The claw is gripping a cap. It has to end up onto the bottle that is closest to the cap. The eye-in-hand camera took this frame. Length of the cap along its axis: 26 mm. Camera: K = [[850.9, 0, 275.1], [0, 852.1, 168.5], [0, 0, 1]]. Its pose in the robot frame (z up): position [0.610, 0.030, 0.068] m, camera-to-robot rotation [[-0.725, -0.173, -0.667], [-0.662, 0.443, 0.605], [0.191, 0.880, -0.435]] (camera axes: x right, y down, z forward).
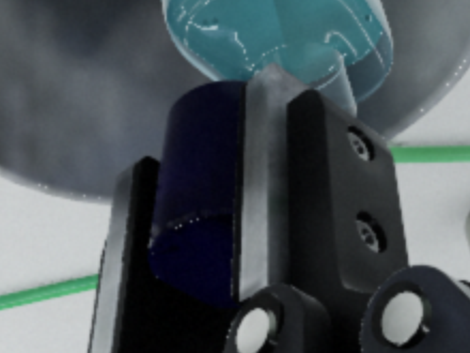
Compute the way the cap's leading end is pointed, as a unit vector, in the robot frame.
[-0.31, 0.07, -0.95]
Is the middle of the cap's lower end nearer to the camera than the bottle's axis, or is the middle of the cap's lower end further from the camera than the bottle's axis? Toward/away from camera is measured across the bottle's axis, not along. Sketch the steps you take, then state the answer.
Leading end at [235, 130], bottle at [296, 72]
Gap along the axis ≈ 9.5 mm
Pushed straight on, it lands at [225, 80]
Its miss has a component of 6.8 px nearer to the camera
Scale that way ≈ 3.22 px/mm
Offset = 6.8 / 3.22 = 2.1 mm
So: Nearer
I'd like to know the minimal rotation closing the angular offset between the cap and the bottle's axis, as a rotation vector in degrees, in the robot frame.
[-4, -18, 0]
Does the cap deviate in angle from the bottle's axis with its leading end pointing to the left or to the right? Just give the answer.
Right
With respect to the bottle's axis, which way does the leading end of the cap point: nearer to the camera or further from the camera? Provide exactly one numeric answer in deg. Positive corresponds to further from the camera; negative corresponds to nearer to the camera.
17
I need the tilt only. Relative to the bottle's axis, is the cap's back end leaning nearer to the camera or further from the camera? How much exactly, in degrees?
Nearer, 17°
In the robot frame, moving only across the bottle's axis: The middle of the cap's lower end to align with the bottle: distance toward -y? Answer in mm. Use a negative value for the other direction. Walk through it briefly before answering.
Move to the right ≈ 11.8 mm, along [-0.67, -0.75, 0.00]
Move further from the camera ≈ 2.1 mm, along [-0.75, 0.67, 0.00]
y: 11.8 × -0.75 + 2.1 × 0.67 = -7.4 mm
So: 7.4
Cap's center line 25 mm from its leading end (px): [230, 258]
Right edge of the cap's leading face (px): [305, 123]
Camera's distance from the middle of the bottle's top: 14.3 cm
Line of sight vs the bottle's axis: 58°
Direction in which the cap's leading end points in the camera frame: [0.00, -0.75, 0.67]
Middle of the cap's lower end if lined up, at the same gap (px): [308, 120]
